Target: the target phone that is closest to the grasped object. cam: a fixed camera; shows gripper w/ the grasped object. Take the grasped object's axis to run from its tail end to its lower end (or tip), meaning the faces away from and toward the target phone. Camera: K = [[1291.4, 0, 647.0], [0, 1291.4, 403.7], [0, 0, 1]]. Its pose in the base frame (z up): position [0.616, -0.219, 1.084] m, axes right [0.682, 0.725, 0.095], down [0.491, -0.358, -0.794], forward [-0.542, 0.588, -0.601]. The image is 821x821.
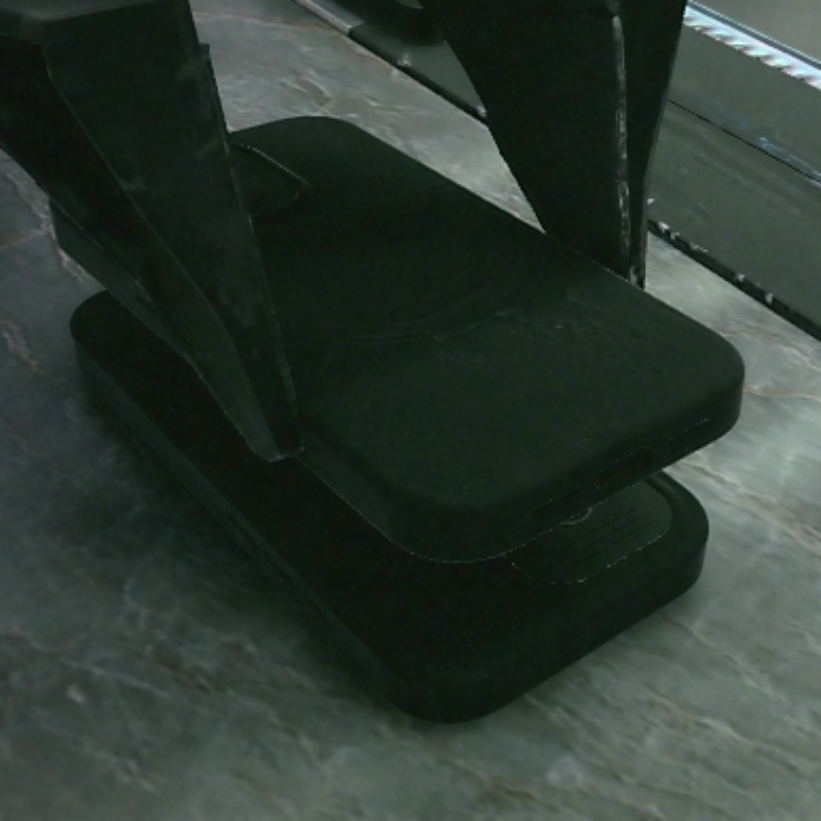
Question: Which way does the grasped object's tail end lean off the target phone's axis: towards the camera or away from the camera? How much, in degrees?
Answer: Away, 3°

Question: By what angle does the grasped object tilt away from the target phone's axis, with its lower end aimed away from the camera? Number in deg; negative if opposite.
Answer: -3

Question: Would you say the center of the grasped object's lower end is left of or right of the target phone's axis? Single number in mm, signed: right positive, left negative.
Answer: 1.6

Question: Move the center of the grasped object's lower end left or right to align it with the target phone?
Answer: Left

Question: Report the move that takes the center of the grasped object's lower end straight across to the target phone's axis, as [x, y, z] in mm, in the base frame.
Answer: [-3.1, 0.1, 0.0]

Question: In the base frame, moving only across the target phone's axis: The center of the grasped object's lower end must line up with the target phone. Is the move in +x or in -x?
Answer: -x

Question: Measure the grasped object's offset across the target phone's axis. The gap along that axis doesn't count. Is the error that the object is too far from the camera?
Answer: No

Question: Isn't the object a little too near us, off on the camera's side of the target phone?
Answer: Yes

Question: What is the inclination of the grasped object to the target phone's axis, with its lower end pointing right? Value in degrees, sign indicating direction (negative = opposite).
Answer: 2

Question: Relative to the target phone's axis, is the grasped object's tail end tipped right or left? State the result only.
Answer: Left

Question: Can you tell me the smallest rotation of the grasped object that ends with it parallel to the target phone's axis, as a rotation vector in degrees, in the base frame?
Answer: [0, 3, 0]
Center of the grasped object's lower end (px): [373, 315]
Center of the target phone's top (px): [369, 403]
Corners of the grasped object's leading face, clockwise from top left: [35, 230], [331, 148], [771, 414], [443, 592]
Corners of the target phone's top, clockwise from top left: [52, 302], [327, 215], [732, 519], [434, 697]
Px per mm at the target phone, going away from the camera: 2.8
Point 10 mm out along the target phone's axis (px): [367, 366]
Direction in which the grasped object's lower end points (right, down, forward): [-0.06, 0.82, 0.57]
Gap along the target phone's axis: 24.7 mm
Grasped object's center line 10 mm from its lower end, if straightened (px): [371, 273]
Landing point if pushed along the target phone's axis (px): [377, 410]
